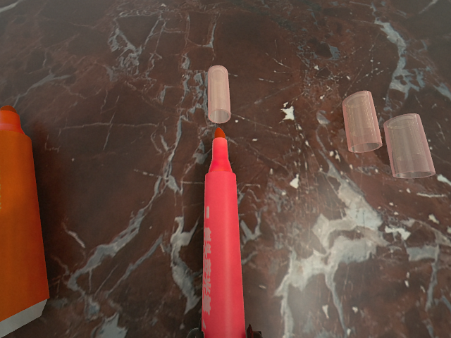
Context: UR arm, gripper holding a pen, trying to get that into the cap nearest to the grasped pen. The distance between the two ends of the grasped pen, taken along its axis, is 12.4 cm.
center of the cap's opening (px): (219, 116)
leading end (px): (219, 130)
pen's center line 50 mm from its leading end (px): (221, 229)
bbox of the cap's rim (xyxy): [210, 110, 228, 122]
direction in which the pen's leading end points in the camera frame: [-0.03, -0.94, 0.35]
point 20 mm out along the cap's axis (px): (220, 145)
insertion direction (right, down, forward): [-0.04, -0.95, 0.30]
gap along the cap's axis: 15.0 mm
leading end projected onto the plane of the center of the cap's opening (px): (218, 107)

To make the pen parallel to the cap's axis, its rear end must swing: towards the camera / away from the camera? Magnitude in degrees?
away, 3 degrees

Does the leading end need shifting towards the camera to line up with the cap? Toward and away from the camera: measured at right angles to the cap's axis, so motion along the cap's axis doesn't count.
no

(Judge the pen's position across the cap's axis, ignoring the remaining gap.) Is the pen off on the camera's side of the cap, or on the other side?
the camera's side

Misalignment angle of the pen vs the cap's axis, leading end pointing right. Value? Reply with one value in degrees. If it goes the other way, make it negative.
1
